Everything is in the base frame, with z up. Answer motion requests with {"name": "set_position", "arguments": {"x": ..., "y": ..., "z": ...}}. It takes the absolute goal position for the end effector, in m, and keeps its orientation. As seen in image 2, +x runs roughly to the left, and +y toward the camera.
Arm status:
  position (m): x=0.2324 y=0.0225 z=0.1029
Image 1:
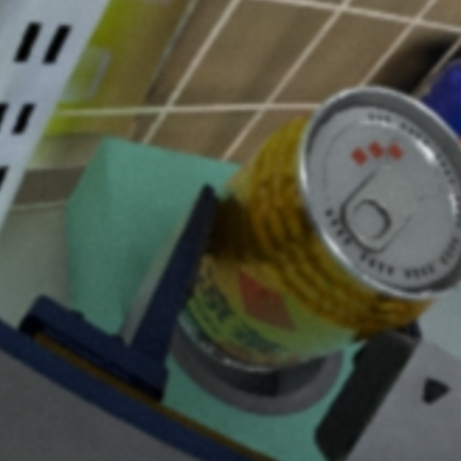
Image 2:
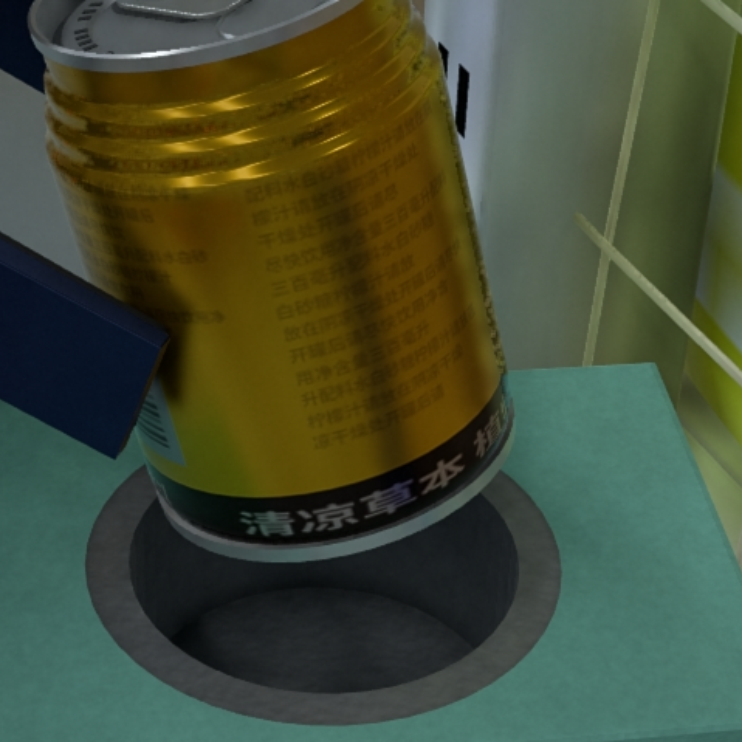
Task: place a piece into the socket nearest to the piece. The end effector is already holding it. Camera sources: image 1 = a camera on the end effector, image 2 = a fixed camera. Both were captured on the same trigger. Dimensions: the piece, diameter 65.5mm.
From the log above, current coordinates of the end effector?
x=0.2324 y=0.0225 z=0.1029

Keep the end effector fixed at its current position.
{"name": "set_position", "arguments": {"x": 0.2324, "y": 0.0225, "z": 0.1029}}
